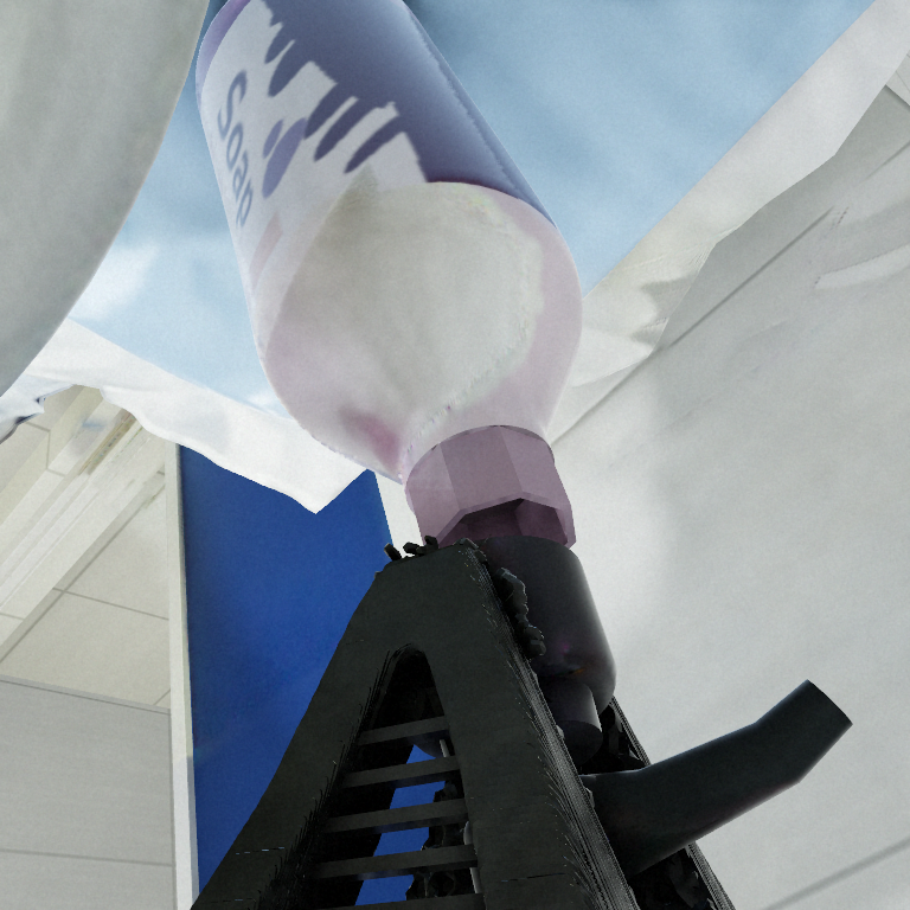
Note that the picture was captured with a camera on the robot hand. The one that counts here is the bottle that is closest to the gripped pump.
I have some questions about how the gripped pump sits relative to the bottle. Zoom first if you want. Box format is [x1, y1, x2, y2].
[220, 350, 620, 750]
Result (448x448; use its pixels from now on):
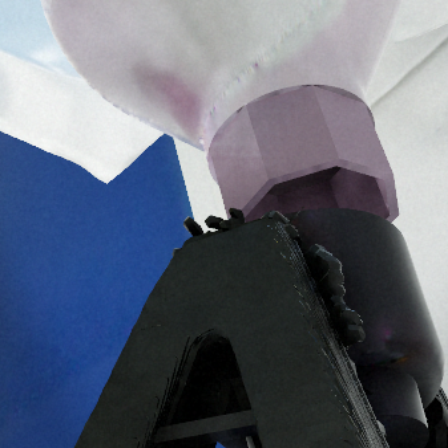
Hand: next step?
Tilt the gripped pump's rear end 2° toward the viewer, pivoting on its leading end. Move the gripped pump 5.5 mm to the right and 4.5 mm away from the viewer. Then slide it straight on.
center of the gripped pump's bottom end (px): (293, 279)
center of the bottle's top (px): (316, 219)
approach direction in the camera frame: [-0.23, -0.71, 0.66]
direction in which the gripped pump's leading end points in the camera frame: [-0.22, -0.74, 0.63]
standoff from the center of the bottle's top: 11.2 mm
